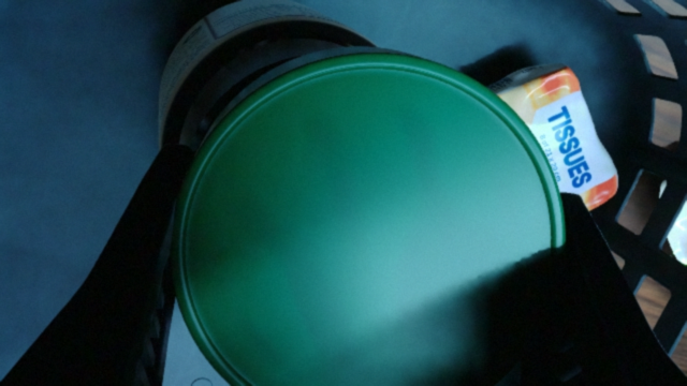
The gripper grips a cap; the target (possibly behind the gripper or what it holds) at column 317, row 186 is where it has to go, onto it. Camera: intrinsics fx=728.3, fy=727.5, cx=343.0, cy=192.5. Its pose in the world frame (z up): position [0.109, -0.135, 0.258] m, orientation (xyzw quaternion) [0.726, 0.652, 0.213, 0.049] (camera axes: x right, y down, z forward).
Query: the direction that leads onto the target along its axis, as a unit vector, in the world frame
[0.00, 0.00, -1.00]

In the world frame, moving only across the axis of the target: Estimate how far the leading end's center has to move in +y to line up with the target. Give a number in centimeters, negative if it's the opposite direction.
-0.37

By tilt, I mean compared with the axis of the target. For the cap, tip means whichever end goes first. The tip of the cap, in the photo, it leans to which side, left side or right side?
right

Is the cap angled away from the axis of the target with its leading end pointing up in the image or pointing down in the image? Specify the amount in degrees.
8 deg down

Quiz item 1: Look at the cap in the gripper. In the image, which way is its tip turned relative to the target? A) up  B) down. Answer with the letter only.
B

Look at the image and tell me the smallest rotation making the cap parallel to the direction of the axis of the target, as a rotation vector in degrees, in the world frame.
[-9, 9, 0]

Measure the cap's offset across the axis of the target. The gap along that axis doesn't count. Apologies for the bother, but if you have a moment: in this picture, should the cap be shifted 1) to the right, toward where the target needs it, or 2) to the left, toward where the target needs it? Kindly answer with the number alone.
2
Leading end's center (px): (357, 220)
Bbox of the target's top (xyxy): [182, 54, 441, 304]
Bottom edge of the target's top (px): (319, 303)
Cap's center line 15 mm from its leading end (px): (366, 242)
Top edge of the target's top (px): (315, 53)
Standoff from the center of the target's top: 2.08 cm
